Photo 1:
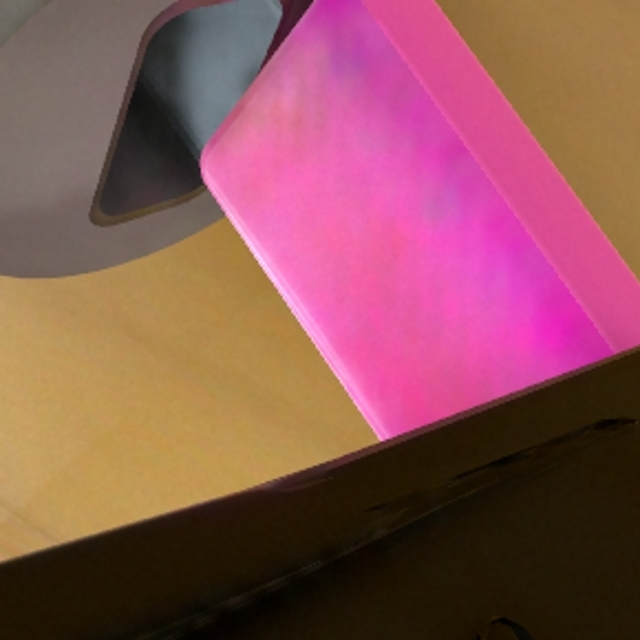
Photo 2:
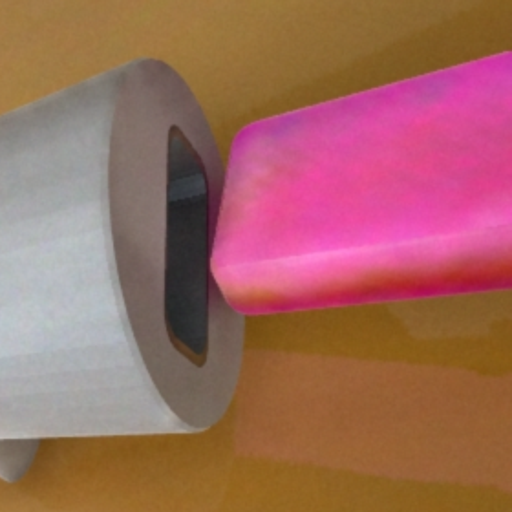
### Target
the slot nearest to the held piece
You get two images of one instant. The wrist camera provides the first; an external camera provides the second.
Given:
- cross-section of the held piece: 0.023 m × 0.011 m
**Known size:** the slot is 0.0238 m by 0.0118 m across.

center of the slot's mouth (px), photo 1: [186, 114]
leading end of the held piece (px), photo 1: [294, 64]
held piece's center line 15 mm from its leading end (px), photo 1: [400, 216]
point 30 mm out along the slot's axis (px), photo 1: [405, 417]
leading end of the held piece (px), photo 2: [228, 221]
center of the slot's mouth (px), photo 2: [188, 245]
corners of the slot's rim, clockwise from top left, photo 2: [170, 126], [207, 176], [205, 362], [166, 328]
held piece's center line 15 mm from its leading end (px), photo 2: [391, 190]
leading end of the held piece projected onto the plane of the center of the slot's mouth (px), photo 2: [210, 226]
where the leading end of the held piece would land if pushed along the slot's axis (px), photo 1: [280, 46]
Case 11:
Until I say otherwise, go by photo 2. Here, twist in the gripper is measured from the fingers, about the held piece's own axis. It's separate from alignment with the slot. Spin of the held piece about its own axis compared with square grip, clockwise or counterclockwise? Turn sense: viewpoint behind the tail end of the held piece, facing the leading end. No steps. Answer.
clockwise
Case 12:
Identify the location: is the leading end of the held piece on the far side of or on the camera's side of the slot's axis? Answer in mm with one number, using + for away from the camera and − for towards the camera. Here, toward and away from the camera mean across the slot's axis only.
9.0
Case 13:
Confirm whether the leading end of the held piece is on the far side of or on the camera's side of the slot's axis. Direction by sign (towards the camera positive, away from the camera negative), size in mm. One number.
-9.0
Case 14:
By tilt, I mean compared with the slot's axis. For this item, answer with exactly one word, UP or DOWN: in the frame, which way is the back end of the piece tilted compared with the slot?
DOWN
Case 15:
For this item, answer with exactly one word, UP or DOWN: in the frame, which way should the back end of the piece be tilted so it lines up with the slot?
UP
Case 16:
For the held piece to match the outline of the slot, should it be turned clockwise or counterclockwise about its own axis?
counterclockwise
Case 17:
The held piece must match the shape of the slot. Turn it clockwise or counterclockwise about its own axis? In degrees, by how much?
15 degrees counterclockwise
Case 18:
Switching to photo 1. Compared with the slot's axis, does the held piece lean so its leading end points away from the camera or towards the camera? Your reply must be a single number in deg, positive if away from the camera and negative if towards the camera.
-2
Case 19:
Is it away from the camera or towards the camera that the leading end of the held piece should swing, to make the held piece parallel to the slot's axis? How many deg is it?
2 degrees away
